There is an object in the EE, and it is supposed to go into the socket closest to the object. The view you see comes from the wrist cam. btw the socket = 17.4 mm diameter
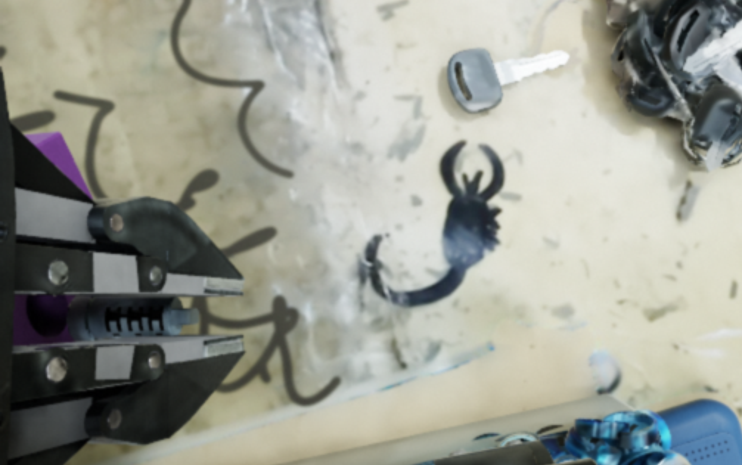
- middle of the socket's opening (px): (48, 308)
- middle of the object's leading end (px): (80, 317)
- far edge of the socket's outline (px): (68, 306)
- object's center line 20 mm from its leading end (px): (154, 317)
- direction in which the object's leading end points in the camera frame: [-0.99, 0.00, -0.17]
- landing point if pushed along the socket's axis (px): (39, 322)
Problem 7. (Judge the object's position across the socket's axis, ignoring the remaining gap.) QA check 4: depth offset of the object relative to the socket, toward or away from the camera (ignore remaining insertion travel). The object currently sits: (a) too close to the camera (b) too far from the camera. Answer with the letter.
a
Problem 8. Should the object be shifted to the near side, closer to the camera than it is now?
No
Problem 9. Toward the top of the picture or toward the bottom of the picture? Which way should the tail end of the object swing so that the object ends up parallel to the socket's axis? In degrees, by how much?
7 deg up
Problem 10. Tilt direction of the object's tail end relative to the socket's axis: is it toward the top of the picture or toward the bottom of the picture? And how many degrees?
7 deg down
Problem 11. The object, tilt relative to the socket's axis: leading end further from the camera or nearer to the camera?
nearer
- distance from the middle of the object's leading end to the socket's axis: 0.6 cm
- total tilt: 9 deg
